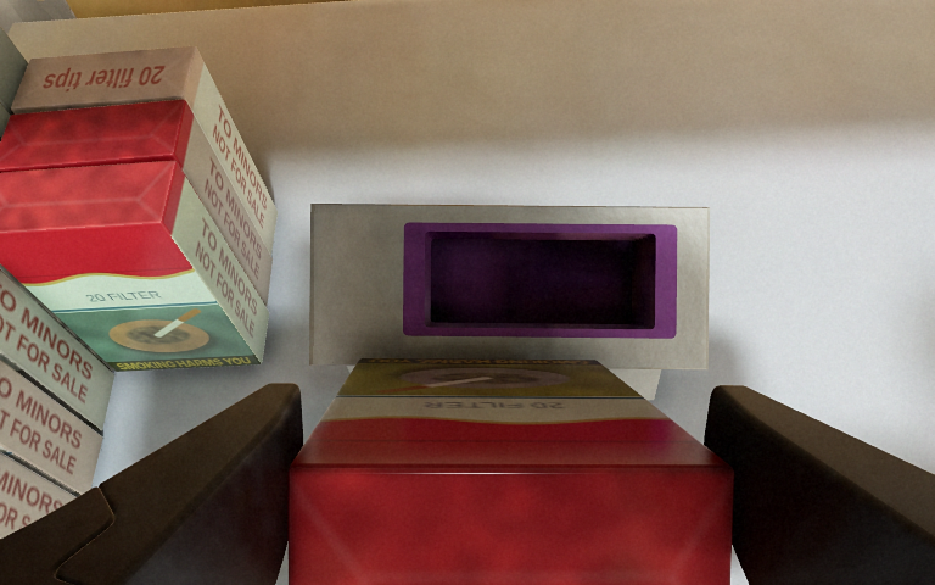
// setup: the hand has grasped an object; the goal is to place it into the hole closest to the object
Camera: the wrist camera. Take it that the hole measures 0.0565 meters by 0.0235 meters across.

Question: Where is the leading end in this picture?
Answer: (478, 406)
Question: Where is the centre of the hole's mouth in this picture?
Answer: (539, 280)
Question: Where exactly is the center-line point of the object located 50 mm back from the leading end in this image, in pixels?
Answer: (492, 468)
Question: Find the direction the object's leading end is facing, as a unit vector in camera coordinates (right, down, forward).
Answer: [-0.03, -0.07, 1.00]
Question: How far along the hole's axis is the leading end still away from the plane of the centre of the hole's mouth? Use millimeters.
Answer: Hard to tell when looking along the axis: roughly 0 to 18 mm. A look from the side would settle it.
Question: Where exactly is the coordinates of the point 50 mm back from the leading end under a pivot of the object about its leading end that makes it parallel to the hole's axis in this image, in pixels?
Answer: (480, 449)
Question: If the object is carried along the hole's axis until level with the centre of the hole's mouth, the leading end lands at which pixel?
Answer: (478, 400)
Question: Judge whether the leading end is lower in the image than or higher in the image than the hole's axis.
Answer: lower
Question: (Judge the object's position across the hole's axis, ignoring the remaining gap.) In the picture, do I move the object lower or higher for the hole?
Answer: Move it higher in the picture.
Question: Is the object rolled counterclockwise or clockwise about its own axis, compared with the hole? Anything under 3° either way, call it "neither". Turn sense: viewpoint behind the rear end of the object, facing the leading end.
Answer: neither
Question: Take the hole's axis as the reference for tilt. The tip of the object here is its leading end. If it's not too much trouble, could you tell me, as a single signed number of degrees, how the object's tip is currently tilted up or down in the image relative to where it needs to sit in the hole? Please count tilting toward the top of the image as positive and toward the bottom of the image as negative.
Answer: +4°
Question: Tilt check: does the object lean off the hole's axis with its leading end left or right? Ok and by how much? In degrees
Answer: left, 2°
